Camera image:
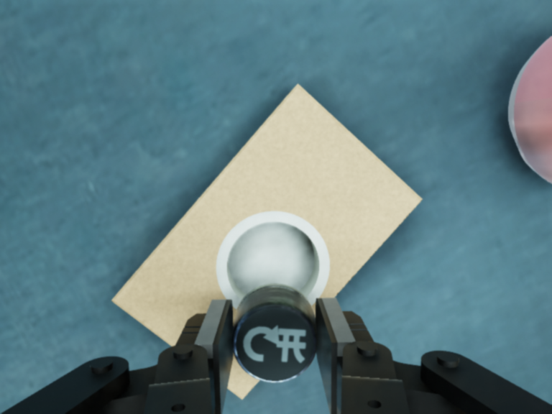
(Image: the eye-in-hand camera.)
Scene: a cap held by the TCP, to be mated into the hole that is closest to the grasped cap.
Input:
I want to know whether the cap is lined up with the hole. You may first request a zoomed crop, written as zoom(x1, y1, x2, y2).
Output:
zoom(140, 114, 440, 414)
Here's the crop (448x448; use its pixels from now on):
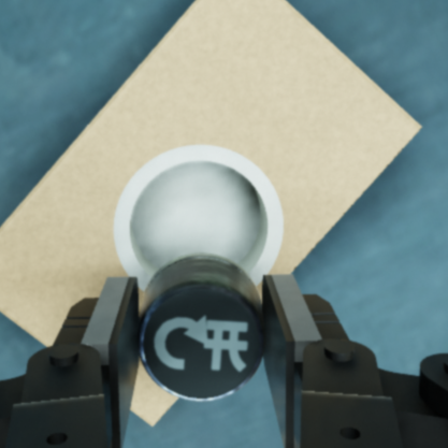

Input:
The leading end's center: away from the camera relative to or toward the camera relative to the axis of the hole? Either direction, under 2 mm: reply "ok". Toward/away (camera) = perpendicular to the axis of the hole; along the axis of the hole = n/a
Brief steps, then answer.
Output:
Leading end at (201, 310), hole at (199, 228)
Gap along the axis ≈ 2.9 mm
Pushed straight in, it lands at (200, 305)
Its miss has a component of 75.0 px away from the camera
Scale that way ≈ 3.74 px/mm
Offset = 75.0 / 3.74 = 20.1 mm
Answer: Away

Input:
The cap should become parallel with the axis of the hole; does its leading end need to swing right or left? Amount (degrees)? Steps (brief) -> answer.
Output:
Leading end at (201, 310)
10 mm back along its center line: (201, 327)
If it were straight, that would be at (204, 327)
The difference has a component of 3.3 px left
At about 4.2 px/mm, that's 3.3 / 4.2 = 0.8 mm
Its rear end leans asin(0.8 / 10) = 5° that way, so its leading end points right
Answer: 5 degrees left
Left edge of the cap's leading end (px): (142, 321)
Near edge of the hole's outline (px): (184, 162)
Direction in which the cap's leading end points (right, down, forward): [0.00, -0.15, 0.99]
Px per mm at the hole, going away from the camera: 3.8
